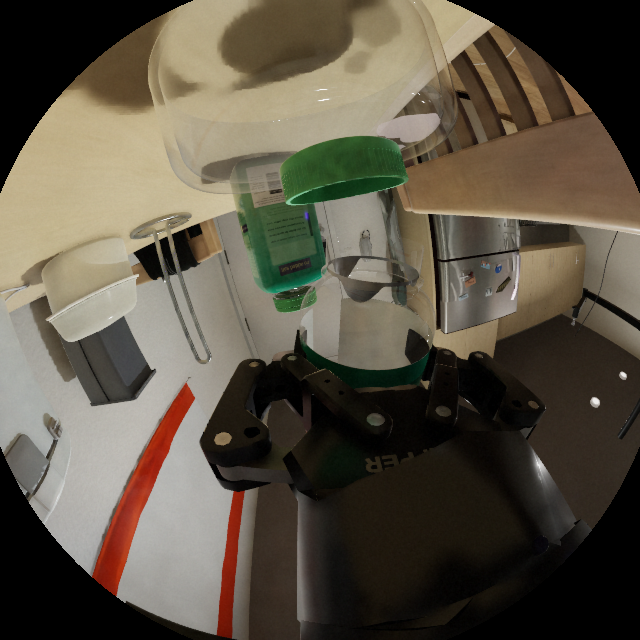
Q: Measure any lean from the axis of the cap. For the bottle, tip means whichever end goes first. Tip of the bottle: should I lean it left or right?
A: Left.
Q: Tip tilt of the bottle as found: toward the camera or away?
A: As found, the tip is tilted 5° toward the camera.
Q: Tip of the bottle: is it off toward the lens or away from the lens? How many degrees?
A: Toward the lens, 5°
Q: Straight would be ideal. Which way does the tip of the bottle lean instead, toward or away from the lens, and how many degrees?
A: Toward the lens, 5°
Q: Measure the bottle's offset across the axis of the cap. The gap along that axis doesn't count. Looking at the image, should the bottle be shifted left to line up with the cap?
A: Yes
